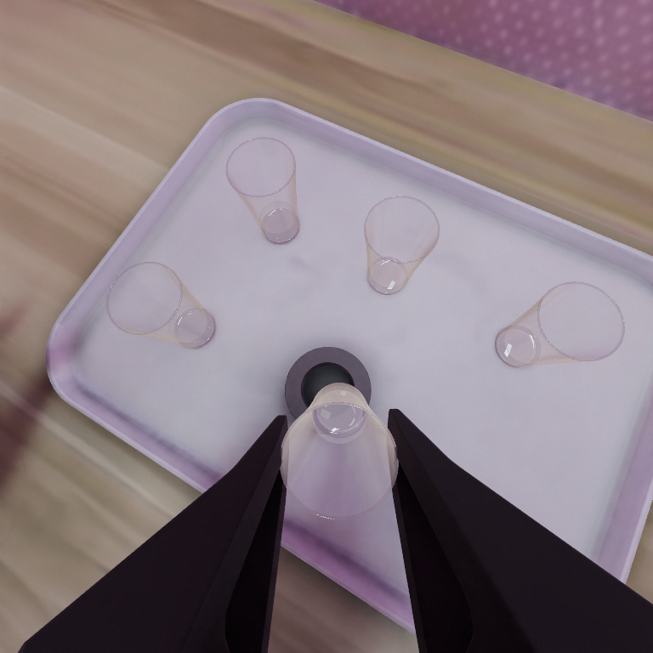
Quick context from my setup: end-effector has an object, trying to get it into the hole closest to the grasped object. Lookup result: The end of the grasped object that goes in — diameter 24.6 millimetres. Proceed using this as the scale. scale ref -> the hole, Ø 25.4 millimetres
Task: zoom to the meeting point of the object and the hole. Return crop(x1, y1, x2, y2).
crop(250, 290, 420, 460)
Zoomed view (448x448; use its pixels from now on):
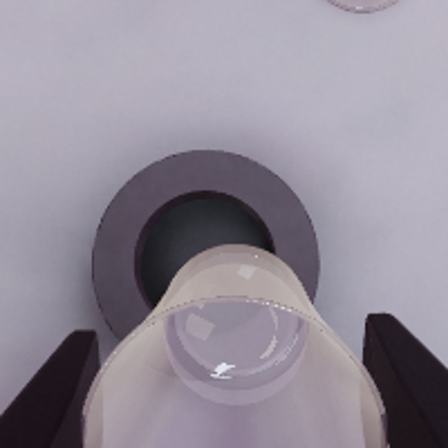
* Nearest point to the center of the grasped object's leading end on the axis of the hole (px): (202, 257)
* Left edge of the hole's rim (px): (133, 261)
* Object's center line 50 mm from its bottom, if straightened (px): (229, 303)
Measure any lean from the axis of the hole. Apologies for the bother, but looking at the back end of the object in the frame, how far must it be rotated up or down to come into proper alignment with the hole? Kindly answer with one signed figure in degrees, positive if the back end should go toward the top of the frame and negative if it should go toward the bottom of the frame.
+16°
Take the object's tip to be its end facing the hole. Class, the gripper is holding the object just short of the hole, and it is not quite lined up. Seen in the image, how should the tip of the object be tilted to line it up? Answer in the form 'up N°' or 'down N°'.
down 16°
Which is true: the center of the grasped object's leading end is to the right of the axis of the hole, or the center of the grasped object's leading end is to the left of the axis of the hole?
Right
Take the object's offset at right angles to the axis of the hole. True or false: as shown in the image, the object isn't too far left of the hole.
True
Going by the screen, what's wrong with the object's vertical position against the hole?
It's low
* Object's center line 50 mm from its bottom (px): (231, 435)
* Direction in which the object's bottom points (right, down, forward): [0.05, -0.03, 1.00]
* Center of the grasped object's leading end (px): (236, 314)
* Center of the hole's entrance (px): (204, 261)
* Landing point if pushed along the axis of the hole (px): (236, 315)
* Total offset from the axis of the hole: 10.9 mm
